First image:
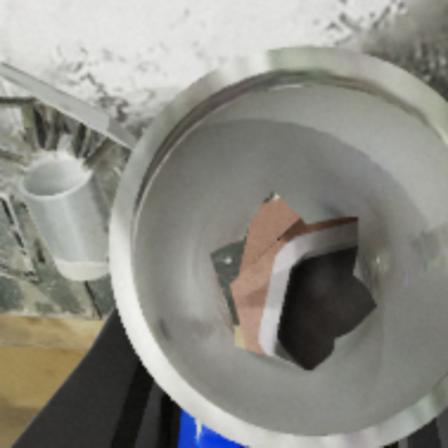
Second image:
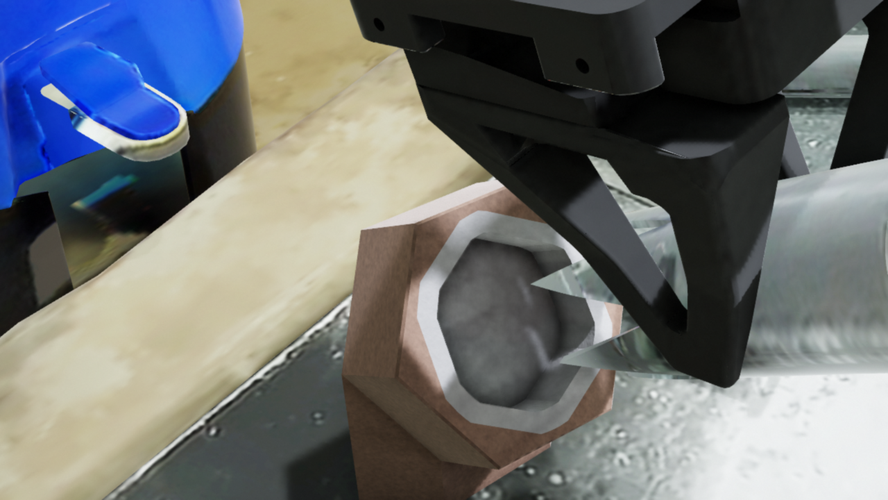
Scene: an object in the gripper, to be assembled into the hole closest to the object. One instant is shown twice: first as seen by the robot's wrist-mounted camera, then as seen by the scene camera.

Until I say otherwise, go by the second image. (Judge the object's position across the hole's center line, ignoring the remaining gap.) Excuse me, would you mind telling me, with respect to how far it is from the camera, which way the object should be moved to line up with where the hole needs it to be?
Nearer the camera
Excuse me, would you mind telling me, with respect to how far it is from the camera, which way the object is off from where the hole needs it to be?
Too far from the camera
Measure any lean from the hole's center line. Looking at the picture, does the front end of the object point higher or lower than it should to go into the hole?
lower
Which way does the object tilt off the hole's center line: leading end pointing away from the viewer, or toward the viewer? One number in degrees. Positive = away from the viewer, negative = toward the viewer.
+1
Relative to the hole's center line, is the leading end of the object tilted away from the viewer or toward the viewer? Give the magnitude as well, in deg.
away, 1°
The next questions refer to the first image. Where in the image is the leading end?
[288, 289]
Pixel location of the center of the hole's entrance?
[354, 319]
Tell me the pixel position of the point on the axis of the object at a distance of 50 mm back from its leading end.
[292, 281]
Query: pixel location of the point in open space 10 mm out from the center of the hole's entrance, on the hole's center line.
[359, 317]
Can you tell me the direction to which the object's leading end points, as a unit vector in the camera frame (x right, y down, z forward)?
[0.08, 0.05, 1.00]
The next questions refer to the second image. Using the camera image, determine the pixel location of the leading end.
[599, 299]
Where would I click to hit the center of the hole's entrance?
[518, 319]
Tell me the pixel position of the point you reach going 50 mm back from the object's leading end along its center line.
[742, 281]
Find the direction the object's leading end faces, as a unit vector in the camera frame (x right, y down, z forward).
[-0.49, 0.10, 0.87]
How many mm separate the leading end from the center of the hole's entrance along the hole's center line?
6 mm
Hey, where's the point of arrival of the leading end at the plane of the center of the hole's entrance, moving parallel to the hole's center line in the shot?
[583, 299]
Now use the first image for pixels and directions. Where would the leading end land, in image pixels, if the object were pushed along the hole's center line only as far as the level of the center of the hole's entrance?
[288, 291]
